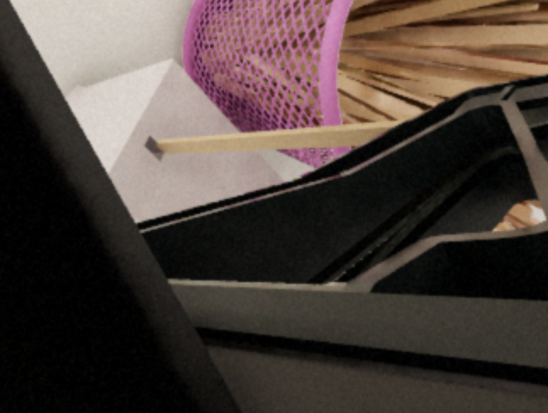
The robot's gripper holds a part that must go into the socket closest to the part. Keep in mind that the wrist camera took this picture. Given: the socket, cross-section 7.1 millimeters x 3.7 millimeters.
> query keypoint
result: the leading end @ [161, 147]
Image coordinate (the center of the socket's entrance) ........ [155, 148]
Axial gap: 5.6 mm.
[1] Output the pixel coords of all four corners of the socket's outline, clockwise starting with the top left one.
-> [149, 135], [165, 151], [160, 161], [144, 145]
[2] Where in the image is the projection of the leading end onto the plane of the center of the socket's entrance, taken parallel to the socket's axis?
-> [148, 149]
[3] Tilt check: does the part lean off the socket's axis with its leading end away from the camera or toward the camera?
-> Away
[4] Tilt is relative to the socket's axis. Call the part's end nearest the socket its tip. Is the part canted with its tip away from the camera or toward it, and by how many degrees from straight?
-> Tip away from the camera, 11°
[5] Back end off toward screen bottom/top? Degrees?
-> Toward screen bottom, 3°
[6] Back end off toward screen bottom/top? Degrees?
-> Toward screen bottom, 3°
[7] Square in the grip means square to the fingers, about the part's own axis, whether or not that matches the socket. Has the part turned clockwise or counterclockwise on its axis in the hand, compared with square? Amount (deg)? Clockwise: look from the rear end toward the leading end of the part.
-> Can't tell exactly from this view: probably between 5 degrees clockwise and 28 degrees counterclockwise. I'd look again from closer, or from another side.
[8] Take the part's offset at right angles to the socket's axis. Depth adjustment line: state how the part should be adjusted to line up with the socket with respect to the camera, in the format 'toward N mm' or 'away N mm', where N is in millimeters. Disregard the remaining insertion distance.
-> away 3 mm
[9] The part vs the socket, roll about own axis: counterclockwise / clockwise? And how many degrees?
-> Unclear from this view: somewhere between 19 degrees clockwise and 14 degrees counterclockwise. I'd look again from closer, or from another side.
